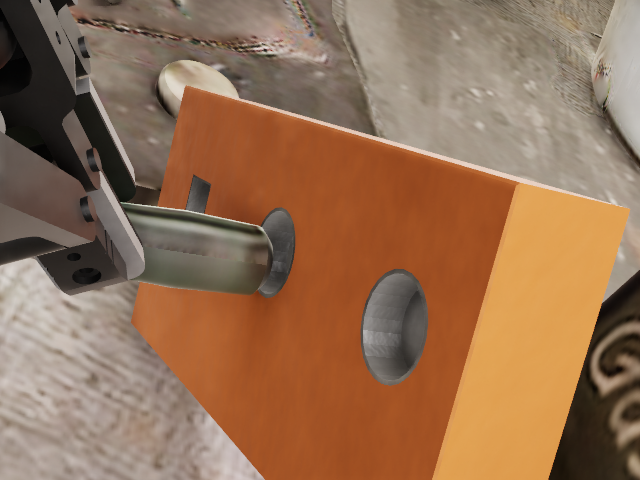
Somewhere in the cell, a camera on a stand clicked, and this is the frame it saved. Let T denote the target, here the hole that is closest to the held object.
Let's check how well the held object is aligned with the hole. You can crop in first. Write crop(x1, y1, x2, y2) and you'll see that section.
crop(120, 140, 370, 390)
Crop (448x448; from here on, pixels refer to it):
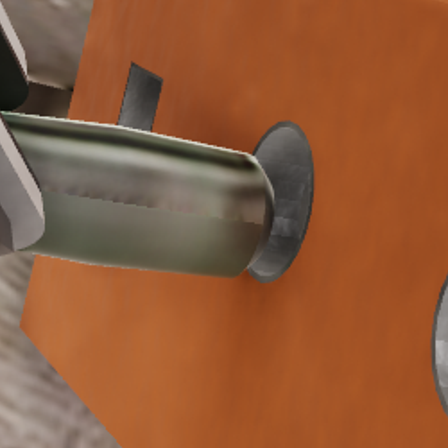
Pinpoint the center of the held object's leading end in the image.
[254, 218]
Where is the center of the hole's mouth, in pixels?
[274, 201]
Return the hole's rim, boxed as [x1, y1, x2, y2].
[240, 127, 310, 276]
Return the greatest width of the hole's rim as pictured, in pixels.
151 px
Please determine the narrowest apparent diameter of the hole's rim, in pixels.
68 px
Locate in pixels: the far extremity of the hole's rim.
[241, 196]
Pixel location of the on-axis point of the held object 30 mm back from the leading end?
[70, 190]
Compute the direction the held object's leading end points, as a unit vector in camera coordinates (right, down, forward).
[0.87, 0.15, 0.47]
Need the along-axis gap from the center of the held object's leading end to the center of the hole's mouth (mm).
2.7 mm
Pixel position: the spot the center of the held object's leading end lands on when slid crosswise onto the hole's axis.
[258, 198]
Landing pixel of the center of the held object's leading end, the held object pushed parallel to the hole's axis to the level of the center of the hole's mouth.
[269, 220]
